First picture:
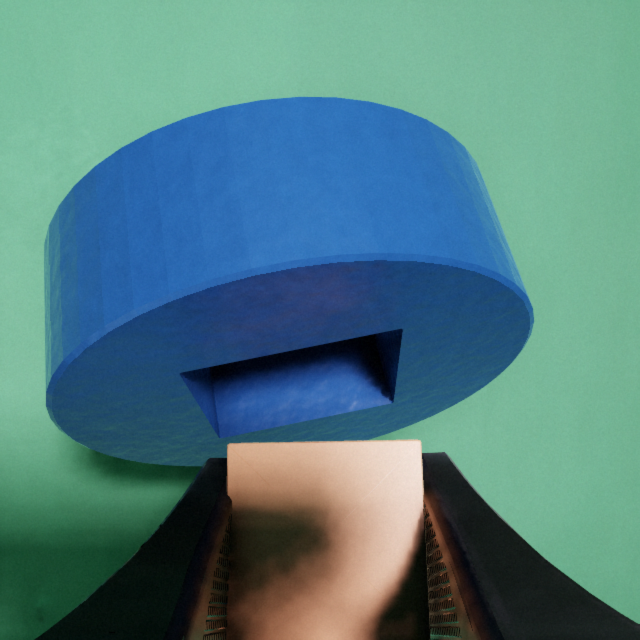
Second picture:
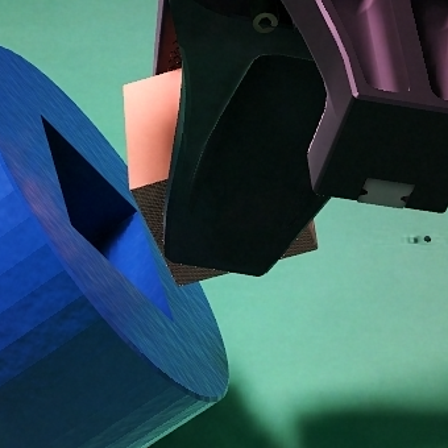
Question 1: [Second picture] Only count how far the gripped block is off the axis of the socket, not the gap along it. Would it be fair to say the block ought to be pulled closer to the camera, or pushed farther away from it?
pulled
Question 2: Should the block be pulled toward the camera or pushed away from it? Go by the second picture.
pulled
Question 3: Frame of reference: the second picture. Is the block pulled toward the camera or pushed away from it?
pushed
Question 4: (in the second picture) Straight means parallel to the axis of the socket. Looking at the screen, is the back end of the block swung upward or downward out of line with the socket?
downward
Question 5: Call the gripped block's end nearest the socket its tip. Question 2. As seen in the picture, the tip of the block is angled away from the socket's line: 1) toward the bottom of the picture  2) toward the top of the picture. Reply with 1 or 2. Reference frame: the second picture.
2
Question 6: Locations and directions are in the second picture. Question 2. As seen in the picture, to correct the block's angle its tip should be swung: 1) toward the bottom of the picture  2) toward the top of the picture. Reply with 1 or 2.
1
